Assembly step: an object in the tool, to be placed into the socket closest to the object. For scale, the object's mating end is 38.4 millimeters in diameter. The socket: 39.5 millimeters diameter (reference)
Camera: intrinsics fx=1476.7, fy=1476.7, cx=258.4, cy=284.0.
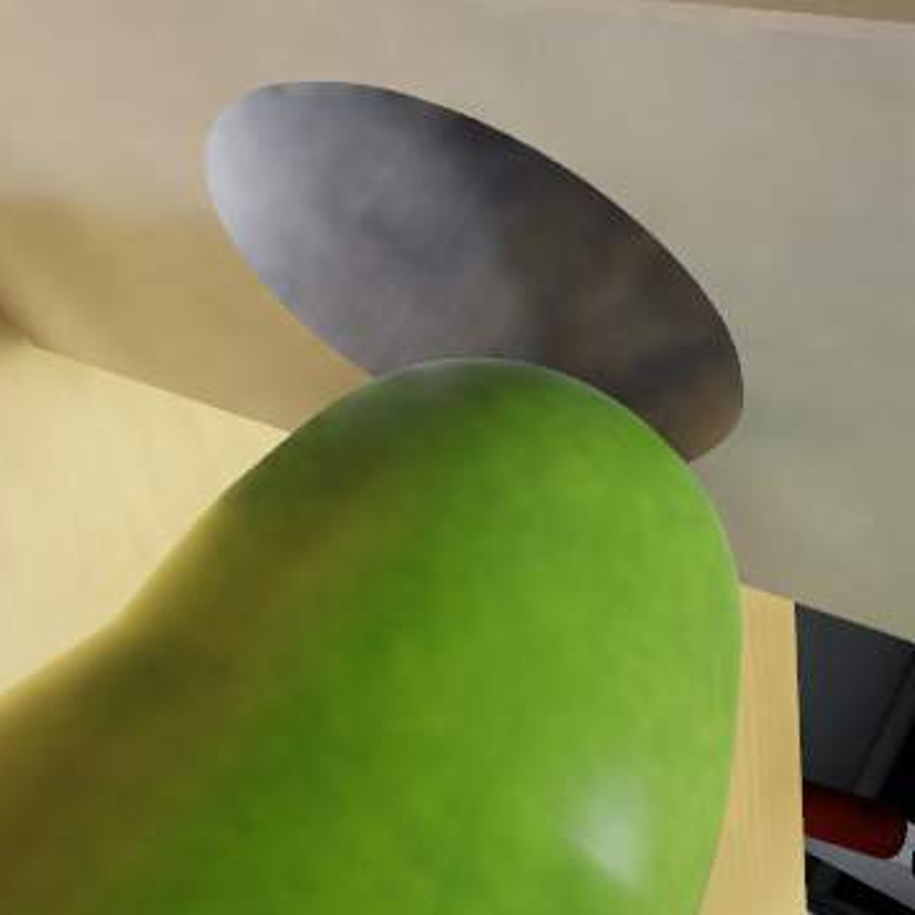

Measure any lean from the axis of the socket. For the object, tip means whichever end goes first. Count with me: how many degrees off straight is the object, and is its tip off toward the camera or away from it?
6 degrees, toward the camera.
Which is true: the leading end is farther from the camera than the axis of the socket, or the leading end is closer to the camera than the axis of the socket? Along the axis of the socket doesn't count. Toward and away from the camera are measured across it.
Closer
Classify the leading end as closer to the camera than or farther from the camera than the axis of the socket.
Closer
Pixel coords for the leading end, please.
(584, 409)
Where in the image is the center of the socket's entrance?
(455, 294)
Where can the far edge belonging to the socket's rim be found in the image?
(409, 400)
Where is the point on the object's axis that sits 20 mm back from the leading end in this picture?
(436, 684)
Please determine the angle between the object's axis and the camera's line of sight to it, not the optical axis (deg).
70
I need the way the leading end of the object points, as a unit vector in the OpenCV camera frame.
[0.51, -0.80, 0.31]
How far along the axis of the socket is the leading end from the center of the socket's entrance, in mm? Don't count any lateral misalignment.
3.2 mm
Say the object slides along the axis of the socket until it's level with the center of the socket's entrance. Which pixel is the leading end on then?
(605, 370)
